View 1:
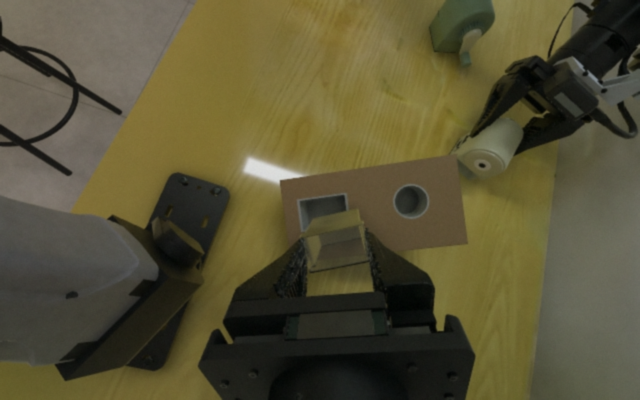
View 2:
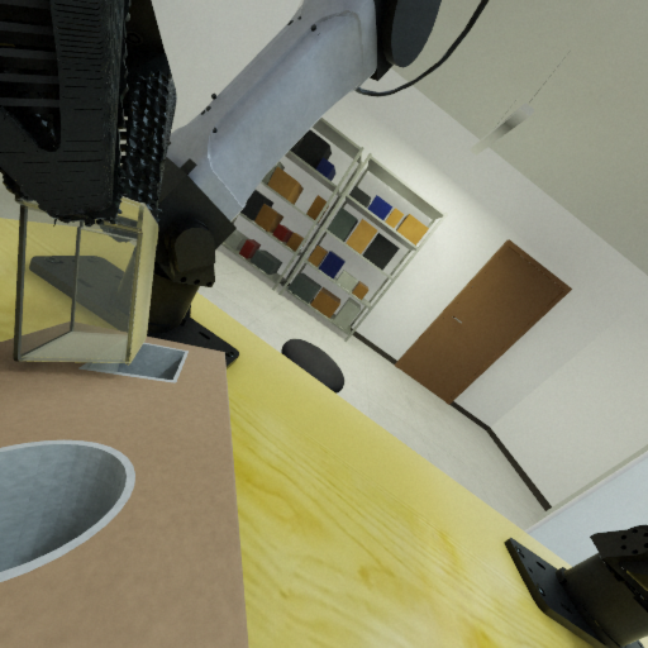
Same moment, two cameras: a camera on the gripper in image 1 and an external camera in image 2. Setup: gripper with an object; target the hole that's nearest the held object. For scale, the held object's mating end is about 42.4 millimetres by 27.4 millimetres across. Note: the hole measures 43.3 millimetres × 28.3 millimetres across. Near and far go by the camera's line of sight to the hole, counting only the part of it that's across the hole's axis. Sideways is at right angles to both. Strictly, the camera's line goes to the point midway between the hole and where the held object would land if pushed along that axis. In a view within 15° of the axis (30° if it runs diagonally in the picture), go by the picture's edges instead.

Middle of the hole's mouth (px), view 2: x=146, y=357
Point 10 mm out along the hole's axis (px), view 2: x=152, y=337
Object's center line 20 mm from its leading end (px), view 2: x=100, y=298
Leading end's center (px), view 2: x=96, y=349
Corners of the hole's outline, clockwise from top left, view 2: x=85, y=367, x=125, y=340, x=185, y=351, x=172, y=380

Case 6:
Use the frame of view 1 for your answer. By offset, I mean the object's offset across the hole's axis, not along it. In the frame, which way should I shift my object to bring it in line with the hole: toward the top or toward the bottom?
top
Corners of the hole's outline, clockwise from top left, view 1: x=299, y=200, x=344, y=194, x=348, y=224, x=303, y=230

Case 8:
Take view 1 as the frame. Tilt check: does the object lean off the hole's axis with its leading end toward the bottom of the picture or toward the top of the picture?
Up
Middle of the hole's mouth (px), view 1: x=323, y=212
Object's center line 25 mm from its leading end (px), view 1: x=337, y=235
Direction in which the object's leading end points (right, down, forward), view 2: [-0.18, 0.98, 0.11]
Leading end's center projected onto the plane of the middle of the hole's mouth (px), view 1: x=339, y=226
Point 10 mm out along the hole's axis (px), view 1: x=322, y=213

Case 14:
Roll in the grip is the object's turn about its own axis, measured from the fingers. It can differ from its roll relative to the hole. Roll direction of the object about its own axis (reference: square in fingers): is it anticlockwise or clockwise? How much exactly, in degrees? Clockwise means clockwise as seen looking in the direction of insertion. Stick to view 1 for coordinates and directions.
6.7 degrees anticlockwise

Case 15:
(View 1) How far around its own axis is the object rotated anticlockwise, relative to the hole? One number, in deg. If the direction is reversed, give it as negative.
5.7
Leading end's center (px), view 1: x=339, y=227
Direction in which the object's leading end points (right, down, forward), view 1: [0.12, -0.17, 0.98]
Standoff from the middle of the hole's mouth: 4.7 mm

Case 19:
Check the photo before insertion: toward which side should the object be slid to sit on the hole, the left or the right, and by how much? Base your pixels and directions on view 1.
The left, 15.0 mm
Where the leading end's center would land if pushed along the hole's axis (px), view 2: x=93, y=360

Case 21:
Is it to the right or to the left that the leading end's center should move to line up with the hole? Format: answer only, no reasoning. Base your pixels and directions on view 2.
Right
